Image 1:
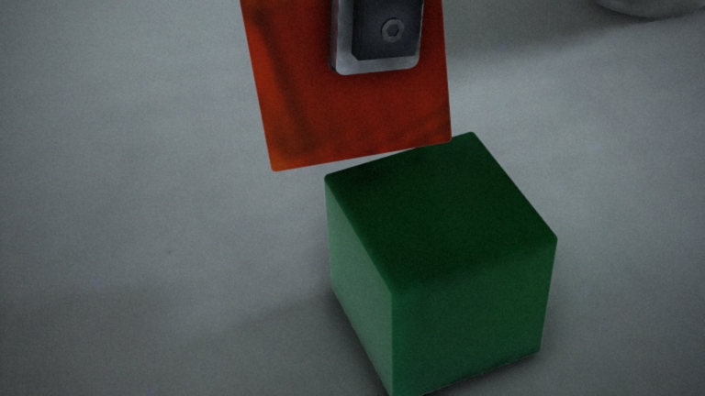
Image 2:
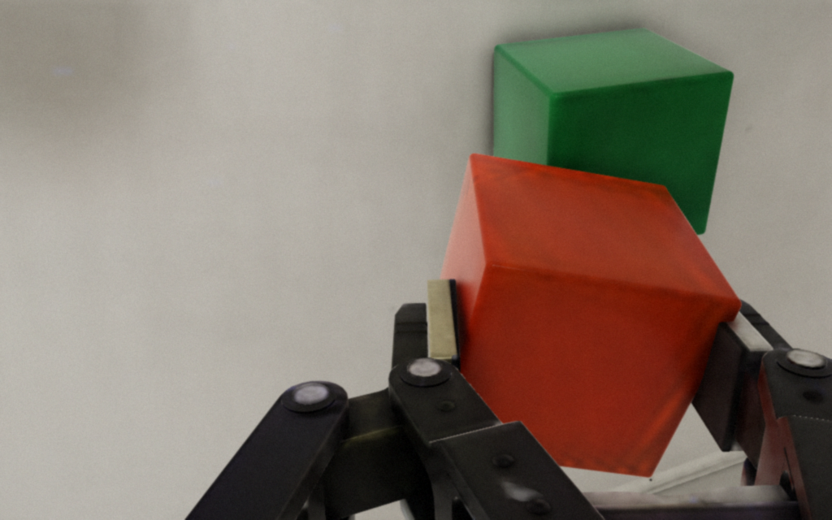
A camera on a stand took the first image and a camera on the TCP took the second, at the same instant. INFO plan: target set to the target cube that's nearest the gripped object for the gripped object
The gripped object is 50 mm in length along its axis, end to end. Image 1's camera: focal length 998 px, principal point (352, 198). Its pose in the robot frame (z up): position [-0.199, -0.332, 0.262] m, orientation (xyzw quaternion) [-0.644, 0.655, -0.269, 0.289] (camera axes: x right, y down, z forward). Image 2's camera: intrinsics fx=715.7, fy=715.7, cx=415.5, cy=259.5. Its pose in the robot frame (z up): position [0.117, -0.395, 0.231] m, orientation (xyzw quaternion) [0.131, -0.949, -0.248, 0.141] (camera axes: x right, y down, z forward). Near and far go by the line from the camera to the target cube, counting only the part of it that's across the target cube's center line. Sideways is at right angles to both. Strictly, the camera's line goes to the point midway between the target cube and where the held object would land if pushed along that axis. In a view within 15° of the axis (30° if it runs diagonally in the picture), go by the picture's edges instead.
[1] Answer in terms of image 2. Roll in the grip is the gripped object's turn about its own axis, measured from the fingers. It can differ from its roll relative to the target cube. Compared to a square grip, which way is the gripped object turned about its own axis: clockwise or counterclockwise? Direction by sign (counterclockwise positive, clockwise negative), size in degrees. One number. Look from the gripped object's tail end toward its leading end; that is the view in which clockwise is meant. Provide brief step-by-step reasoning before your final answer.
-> Across its leading end, its midline runs from (448, 238) to (632, 267)
Square in the fingers, that would run from (446, 255) to (637, 250)
So it's rolled about 12° clockwise
Answer: -12
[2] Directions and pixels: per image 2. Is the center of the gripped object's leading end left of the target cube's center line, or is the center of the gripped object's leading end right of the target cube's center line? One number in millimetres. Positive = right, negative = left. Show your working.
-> Leading end at (541, 252), target cube at (636, 171)
Gap along the axis ≈ 12.8 mm
Pushed straight on, it lands at (525, 229)
Its miss has a component of 121.0 px left
Scale that way ≈ 3.76 px/mm
Offset = 121.0 / 3.76 = 32.2 mm
Answer: -32.2
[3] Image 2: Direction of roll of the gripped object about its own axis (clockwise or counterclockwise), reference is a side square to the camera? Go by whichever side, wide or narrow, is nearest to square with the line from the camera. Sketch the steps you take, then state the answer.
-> Across its leading end, its midline runs from (448, 238) to (632, 267)
Square to the camera, that would run from (450, 277) to (636, 226)
So it's rolled about 29° clockwise
Answer: Clockwise
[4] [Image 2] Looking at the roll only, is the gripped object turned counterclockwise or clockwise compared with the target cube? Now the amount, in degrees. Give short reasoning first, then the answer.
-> Across its leading end, its midline runs from (448, 238) to (632, 267)
Matched to the target cube, that would run from (446, 257) to (637, 248)
So it's rolled about 13° clockwise
Answer: 13 deg clockwise
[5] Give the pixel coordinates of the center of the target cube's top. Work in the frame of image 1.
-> (436, 204)
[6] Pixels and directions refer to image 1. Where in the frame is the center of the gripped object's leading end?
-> (350, 116)
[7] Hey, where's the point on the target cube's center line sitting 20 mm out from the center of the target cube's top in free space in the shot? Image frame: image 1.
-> (438, 149)
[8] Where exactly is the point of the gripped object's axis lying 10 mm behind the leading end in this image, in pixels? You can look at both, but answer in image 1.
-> (346, 85)
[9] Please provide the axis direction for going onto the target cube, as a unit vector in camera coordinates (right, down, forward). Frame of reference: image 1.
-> [0.03, 0.72, 0.69]
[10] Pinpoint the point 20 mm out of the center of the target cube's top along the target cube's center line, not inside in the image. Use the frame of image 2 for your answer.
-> (673, 204)
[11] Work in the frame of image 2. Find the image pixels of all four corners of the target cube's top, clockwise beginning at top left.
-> (551, 94), (738, 71), (707, 236), (543, 262)
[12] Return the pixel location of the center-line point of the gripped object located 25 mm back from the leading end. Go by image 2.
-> (557, 309)
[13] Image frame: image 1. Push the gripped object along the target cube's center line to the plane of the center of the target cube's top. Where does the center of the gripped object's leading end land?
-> (351, 150)
